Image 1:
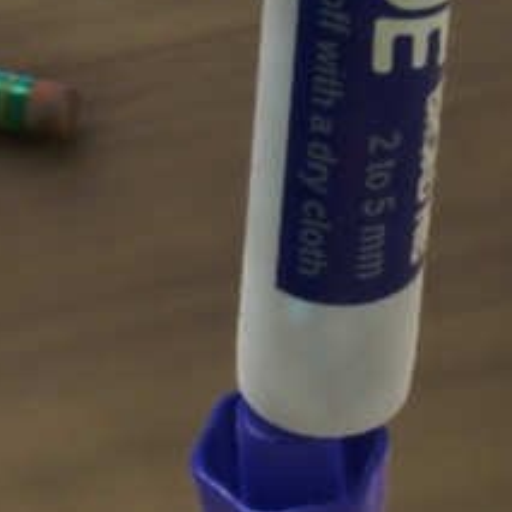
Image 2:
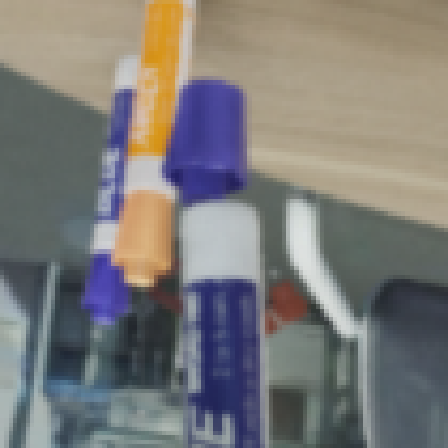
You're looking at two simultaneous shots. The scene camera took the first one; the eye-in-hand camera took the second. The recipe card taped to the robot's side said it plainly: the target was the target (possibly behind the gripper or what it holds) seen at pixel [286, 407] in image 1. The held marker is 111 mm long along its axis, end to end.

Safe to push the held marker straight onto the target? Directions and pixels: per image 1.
Not yet. Swing the held marker's rear end 6.7° left and 3.6° closer to the camera, pivoting on its leading end. Shift the held marker 0.38 cm left and 0.13 cm closer to the camera. Then push it straight on.
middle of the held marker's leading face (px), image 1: (323, 379)
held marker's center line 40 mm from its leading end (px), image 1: (351, 66)
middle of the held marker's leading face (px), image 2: (219, 214)
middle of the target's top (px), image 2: (202, 204)
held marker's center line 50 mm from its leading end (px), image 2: (226, 437)
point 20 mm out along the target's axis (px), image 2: (193, 288)
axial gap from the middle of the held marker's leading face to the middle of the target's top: 0.22 cm
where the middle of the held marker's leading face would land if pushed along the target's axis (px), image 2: (220, 205)
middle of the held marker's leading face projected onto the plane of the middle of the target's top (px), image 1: (324, 394)
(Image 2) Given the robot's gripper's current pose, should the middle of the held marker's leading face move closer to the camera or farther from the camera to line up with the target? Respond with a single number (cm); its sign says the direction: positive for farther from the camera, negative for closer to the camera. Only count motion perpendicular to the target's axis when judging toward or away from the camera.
0.03
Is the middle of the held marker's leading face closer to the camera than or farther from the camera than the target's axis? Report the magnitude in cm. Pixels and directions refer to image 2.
closer, 0.03 cm
